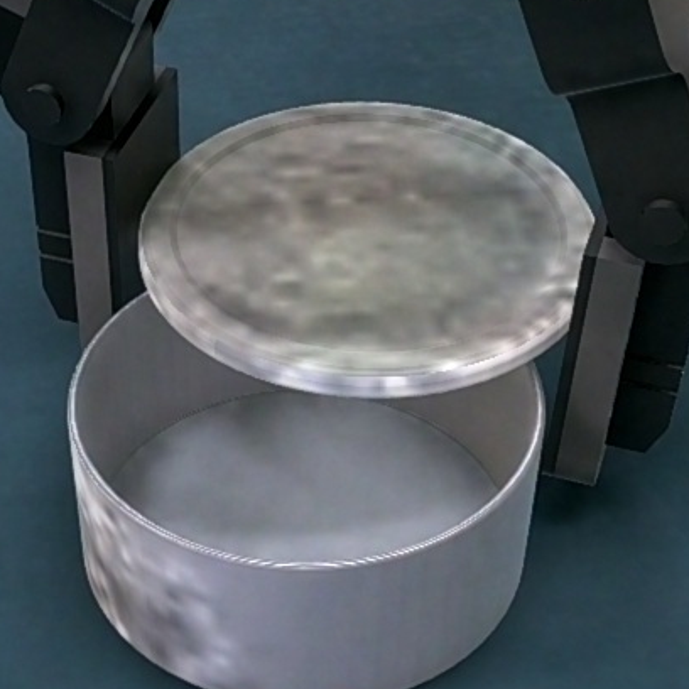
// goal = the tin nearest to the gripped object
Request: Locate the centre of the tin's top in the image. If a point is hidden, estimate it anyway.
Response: [303, 392]

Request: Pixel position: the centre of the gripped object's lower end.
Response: [365, 246]

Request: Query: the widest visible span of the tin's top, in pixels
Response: 475

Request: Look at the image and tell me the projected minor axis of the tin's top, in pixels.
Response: 315

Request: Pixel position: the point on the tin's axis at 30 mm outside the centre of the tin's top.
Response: [307, 184]

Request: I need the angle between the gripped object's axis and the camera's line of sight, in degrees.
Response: 53

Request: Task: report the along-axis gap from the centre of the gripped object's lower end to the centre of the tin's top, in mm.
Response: 3.1

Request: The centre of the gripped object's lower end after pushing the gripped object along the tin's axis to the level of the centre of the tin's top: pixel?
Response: [364, 265]

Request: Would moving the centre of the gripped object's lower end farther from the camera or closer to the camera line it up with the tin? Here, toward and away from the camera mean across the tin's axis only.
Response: Closer

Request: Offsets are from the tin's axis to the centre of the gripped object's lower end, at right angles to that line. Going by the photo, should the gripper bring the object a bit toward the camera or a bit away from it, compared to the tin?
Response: A bit toward the camera, 25.2 mm.

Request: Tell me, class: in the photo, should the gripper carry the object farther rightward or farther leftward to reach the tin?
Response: It should carry it farther leftward.

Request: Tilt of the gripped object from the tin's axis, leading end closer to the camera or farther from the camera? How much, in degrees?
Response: 1 degree farther

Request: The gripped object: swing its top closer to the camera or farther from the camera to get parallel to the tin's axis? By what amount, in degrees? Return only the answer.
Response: 1 degree farther

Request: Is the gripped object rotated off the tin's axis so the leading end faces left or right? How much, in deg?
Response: 1 degree left

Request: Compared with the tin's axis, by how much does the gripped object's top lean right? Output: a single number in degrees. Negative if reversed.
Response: +1

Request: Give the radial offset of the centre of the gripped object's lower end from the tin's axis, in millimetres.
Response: 26.2

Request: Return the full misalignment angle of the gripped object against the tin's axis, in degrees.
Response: 1
